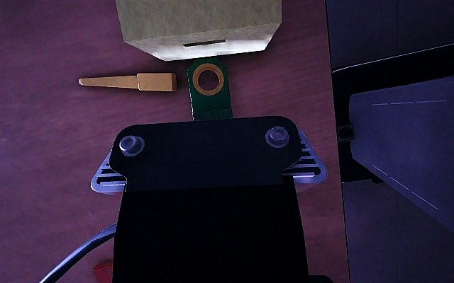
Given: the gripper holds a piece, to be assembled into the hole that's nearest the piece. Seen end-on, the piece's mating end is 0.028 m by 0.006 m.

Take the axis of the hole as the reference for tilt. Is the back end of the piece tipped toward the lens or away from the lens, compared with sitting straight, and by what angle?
Toward the lens, 7°
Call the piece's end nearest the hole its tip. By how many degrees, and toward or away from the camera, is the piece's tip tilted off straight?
7 degrees, away from the camera.
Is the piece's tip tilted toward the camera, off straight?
No.
